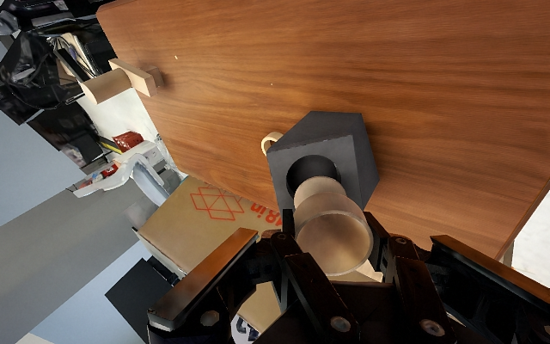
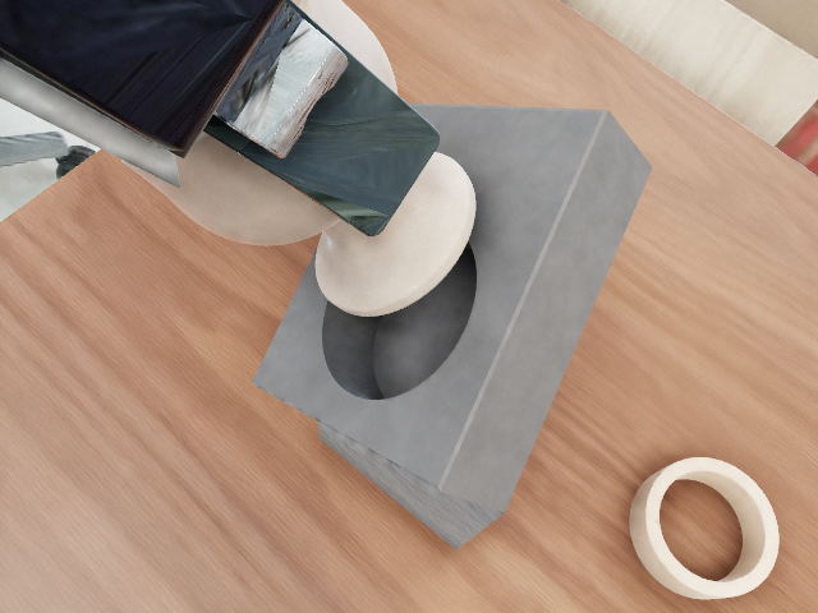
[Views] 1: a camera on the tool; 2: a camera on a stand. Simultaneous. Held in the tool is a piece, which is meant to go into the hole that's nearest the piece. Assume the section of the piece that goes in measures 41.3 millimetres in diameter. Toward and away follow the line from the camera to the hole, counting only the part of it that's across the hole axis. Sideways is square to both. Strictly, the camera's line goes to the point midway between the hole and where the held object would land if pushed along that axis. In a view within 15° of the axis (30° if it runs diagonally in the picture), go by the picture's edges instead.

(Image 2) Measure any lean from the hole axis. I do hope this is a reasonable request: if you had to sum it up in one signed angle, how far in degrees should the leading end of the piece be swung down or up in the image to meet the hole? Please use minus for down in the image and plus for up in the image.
+6.9°
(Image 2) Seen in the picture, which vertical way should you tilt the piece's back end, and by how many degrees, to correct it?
Down, 6.9°
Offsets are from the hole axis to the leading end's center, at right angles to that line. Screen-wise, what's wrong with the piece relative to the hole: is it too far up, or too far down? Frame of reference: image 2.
It's too far up on the screen.
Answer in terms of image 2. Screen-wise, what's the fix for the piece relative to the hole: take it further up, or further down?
Take it further down on the screen.
